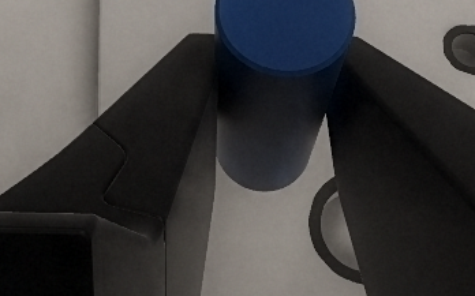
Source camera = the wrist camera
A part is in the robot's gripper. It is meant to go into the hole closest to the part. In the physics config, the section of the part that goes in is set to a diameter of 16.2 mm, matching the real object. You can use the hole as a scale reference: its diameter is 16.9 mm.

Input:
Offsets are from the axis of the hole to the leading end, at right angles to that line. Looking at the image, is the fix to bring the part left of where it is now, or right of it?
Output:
The fix is to bring it right.
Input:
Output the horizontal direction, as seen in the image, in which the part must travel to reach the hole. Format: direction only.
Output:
right
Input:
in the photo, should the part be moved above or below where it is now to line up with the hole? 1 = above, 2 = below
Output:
2
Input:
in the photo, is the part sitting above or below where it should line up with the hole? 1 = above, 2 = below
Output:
1
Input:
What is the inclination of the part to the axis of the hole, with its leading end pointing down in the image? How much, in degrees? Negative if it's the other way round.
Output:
1
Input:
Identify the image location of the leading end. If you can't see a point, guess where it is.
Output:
x=262, y=143
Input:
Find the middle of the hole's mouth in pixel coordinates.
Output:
x=362, y=226
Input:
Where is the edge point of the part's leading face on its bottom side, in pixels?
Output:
x=265, y=192
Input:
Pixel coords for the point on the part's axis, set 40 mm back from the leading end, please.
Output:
x=278, y=44
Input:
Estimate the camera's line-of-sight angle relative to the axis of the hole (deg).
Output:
15°
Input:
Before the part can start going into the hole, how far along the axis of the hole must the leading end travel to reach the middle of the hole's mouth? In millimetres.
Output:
Hard to tell when looking along the axis: roughly 28 to 46 mm. A side view would settle it.
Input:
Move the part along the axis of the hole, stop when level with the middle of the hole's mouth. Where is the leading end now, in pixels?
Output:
x=253, y=198
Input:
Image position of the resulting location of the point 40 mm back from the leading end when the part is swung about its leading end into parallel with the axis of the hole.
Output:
x=277, y=49
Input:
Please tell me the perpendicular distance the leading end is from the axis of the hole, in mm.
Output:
23.0 mm
